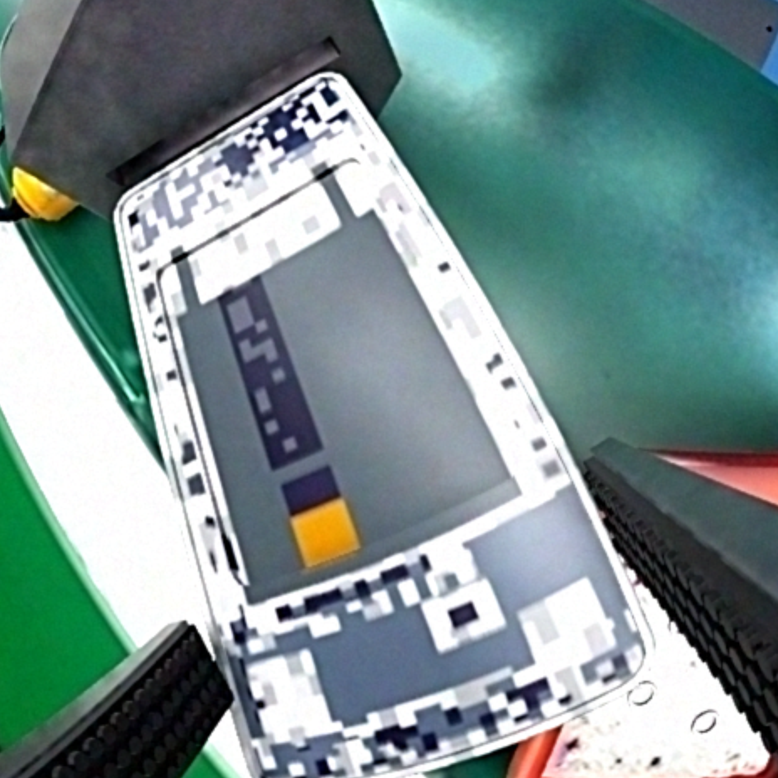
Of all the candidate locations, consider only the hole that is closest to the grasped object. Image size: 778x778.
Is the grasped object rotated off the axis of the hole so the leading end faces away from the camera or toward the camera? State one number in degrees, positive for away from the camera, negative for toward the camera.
9.5
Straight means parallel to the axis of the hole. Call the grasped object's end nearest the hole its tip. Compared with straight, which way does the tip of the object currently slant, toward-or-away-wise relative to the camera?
Away from the camera
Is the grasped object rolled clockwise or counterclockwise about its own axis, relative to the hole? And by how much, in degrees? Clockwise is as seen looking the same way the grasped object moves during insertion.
Clockwise, 0.9 degrees
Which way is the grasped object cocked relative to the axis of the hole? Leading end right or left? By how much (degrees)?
Right, 0.5 degrees
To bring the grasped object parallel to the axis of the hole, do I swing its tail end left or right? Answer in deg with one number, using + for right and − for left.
0.5
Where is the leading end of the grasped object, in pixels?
(223, 140)
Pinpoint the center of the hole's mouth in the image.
(220, 115)
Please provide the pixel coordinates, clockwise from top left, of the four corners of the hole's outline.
(103, 175), (331, 34), (342, 54), (122, 187)
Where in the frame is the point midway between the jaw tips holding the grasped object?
(404, 586)
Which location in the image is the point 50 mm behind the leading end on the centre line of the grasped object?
(276, 275)
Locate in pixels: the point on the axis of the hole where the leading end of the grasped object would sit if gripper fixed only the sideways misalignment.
(230, 138)
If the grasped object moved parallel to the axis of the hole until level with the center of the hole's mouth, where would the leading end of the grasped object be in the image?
(213, 117)
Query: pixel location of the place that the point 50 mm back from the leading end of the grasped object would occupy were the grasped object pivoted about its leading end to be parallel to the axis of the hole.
(283, 287)
